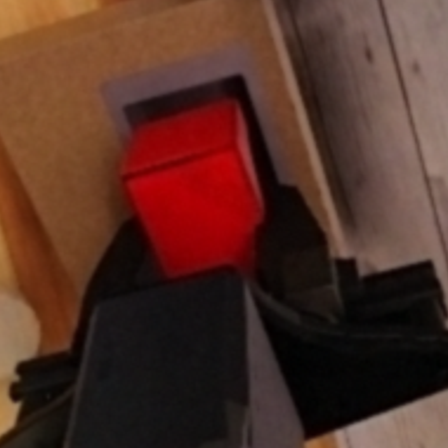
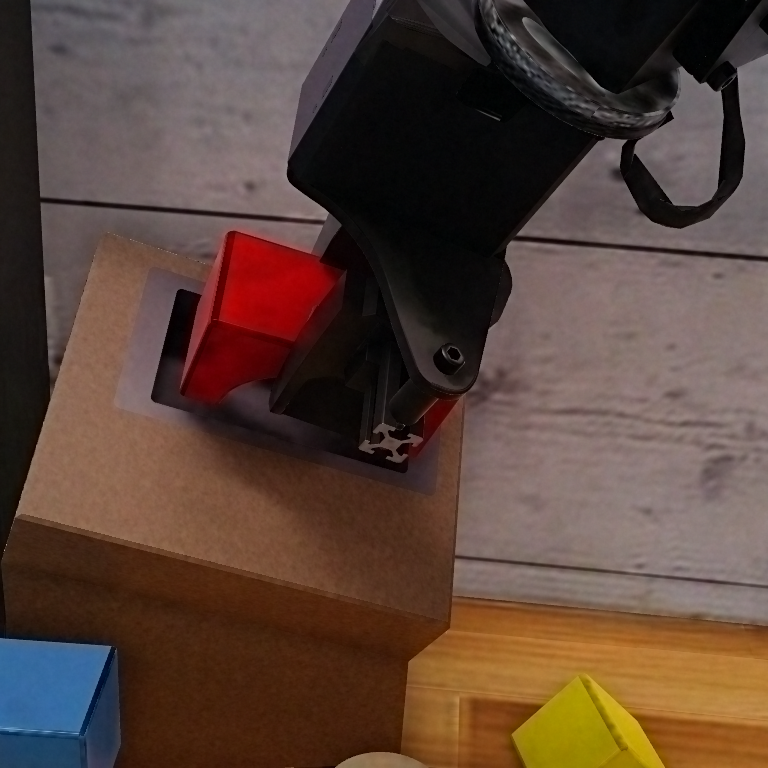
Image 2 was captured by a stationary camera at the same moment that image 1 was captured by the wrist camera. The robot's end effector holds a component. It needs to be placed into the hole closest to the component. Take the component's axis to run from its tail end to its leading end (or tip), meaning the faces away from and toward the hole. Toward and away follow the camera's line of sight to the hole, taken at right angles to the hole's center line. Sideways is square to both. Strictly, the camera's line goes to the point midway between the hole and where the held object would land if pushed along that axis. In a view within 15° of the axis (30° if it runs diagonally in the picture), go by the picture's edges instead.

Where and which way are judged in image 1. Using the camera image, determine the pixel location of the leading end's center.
(220, 207)

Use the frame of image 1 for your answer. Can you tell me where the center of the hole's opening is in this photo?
(219, 192)

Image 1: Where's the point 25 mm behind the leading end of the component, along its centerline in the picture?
(218, 254)

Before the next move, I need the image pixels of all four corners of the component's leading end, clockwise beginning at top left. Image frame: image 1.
(133, 127), (236, 96), (299, 279), (206, 304)

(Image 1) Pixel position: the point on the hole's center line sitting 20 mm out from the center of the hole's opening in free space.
(213, 230)

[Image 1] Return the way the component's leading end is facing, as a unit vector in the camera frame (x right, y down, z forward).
[0.00, -0.40, 0.92]

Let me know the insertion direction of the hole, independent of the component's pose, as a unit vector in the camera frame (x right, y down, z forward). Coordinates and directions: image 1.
[0.06, -0.44, 0.90]

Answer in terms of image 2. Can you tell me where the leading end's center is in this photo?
(306, 380)

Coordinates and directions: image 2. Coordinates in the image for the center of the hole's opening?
(291, 380)

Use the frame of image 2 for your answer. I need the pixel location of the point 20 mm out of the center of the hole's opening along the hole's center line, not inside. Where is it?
(318, 338)

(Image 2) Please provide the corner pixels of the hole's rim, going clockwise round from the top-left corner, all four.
(177, 287), (417, 362), (407, 474), (149, 400)

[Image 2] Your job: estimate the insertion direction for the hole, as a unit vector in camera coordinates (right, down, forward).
[-0.37, 0.50, 0.78]

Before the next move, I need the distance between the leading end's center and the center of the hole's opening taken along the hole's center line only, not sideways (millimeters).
3 mm

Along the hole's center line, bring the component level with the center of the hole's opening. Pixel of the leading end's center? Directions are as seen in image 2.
(303, 385)

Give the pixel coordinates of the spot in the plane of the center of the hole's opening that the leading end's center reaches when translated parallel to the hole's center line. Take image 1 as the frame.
(221, 202)

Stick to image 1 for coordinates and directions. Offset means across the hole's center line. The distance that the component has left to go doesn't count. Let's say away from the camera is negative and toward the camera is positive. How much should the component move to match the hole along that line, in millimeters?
+3 mm

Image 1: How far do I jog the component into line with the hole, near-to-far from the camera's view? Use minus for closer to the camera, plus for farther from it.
-3 mm

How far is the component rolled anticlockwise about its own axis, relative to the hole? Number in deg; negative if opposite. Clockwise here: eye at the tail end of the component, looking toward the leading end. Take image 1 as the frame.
0

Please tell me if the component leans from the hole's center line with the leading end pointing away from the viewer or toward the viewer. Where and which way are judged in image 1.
away

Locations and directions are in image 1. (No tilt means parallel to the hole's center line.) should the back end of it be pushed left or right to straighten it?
left

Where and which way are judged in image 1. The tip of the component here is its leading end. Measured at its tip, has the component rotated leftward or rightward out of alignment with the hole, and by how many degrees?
Leftward, 3°

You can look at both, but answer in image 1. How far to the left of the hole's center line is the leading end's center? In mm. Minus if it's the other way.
-1

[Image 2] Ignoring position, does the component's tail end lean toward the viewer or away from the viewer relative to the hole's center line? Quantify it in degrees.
away, 3°
